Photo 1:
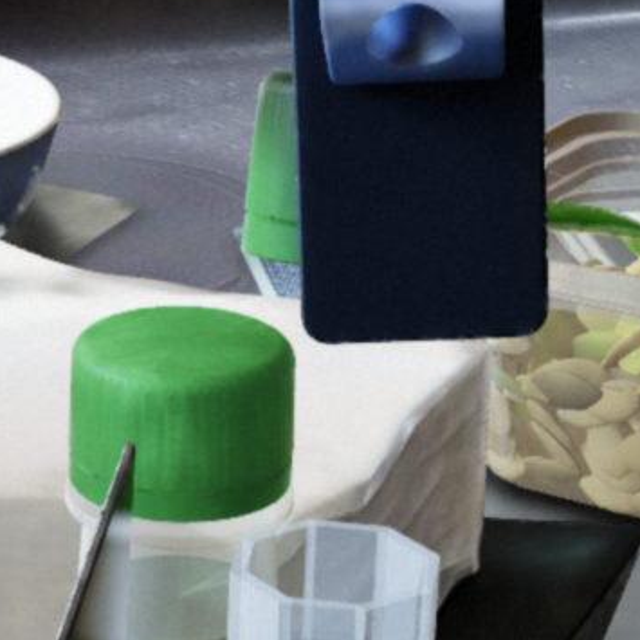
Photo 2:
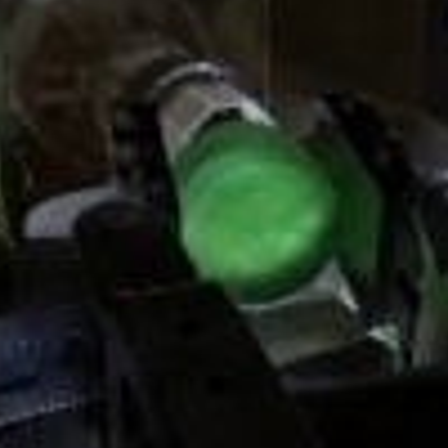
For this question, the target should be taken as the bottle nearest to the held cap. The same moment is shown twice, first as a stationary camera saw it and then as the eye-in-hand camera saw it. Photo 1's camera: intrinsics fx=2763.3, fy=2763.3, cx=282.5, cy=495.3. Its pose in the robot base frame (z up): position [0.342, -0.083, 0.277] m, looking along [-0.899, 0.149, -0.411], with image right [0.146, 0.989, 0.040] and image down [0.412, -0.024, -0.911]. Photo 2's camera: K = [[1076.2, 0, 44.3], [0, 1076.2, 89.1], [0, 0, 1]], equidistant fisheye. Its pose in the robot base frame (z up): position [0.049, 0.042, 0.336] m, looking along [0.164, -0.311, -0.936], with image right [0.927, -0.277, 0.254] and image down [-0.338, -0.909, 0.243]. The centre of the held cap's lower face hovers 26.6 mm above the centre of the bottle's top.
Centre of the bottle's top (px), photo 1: [335, 562]
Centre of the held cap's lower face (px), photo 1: [376, 264]
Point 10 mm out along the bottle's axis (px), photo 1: [340, 466]
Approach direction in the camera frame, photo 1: [-0.04, 0.91, 0.41]
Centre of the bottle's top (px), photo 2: [230, 151]
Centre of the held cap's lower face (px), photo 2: [240, 198]
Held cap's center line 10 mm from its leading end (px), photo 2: [251, 219]
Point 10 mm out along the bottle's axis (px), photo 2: [253, 168]
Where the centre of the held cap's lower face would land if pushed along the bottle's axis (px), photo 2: [179, 149]
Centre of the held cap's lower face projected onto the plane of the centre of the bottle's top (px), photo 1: [362, 520]

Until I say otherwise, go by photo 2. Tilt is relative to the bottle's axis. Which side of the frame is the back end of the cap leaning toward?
Left

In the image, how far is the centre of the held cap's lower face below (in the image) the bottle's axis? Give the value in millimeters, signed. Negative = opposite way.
-1

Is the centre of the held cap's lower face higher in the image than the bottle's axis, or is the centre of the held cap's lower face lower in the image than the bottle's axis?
Higher

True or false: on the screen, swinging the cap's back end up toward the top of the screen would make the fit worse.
True

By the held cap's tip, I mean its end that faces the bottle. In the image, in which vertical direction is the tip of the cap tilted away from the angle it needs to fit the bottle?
Down
